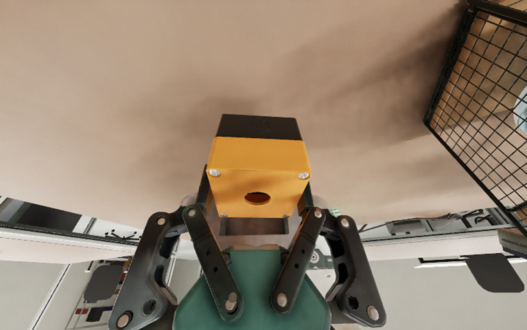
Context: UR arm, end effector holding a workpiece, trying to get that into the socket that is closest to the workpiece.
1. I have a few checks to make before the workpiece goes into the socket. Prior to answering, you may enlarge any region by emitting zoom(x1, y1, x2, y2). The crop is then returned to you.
zoom(170, 110, 320, 260)
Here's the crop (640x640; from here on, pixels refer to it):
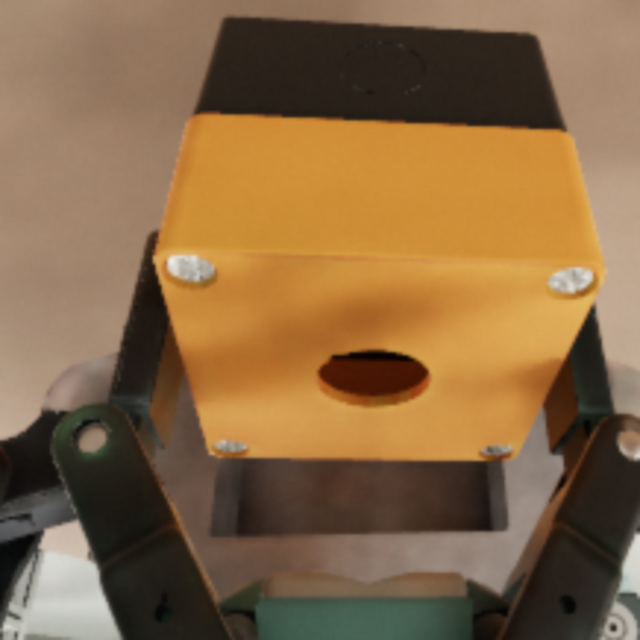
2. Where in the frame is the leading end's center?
(365, 343)
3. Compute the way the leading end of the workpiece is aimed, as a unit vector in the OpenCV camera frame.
[-0.08, 0.65, 0.76]
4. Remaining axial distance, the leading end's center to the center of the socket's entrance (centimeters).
2.37 cm
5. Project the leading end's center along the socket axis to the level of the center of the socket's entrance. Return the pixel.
(368, 381)
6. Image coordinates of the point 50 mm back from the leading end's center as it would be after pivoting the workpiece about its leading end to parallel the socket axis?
(358, 231)
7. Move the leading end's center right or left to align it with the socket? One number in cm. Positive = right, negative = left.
-0.26
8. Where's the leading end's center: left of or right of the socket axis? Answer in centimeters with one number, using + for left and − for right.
-0.26
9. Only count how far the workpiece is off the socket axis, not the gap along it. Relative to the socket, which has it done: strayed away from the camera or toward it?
away
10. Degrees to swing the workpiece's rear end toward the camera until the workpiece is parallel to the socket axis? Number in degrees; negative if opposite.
4.6
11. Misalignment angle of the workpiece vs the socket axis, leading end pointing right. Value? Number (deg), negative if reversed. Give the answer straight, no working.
-4.7
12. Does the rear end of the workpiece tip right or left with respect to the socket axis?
right
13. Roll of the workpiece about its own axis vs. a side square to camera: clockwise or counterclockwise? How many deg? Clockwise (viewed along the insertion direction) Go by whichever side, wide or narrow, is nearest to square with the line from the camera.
counterclockwise, 3.7°
